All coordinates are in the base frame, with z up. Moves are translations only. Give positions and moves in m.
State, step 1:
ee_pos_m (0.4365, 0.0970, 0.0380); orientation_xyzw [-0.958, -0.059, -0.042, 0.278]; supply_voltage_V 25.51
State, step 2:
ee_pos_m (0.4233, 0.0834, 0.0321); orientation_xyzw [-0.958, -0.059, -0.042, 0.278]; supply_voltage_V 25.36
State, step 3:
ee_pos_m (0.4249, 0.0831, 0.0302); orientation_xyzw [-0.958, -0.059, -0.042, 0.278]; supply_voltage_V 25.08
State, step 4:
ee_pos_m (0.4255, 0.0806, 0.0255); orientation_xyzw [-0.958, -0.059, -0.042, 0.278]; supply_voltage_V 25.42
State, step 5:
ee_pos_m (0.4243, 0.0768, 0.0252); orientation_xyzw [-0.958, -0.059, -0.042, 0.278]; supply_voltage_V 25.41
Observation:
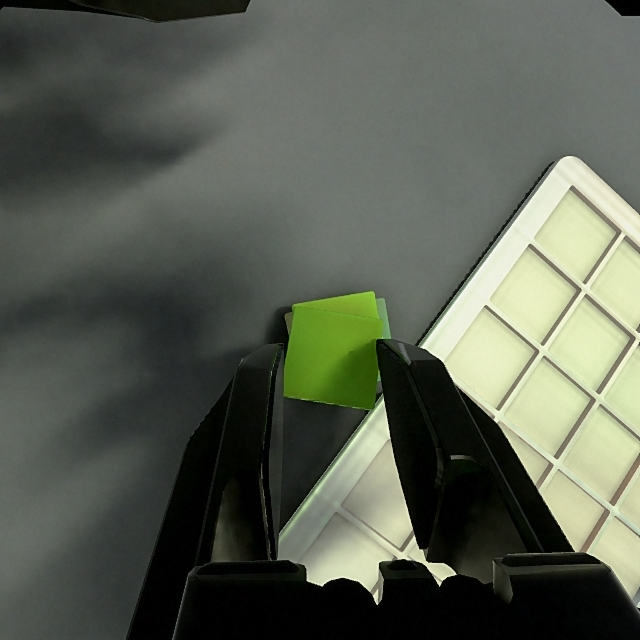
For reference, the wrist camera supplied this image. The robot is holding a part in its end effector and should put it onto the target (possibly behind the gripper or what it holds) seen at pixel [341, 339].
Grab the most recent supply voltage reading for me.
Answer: 25.41 V
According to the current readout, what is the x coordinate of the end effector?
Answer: 0.4243
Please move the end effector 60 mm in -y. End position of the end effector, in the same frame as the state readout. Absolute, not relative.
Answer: (0.4243, 0.0168, 0.0252)
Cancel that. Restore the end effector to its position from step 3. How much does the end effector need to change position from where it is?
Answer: (0.0006, 0.0063, 0.0050)
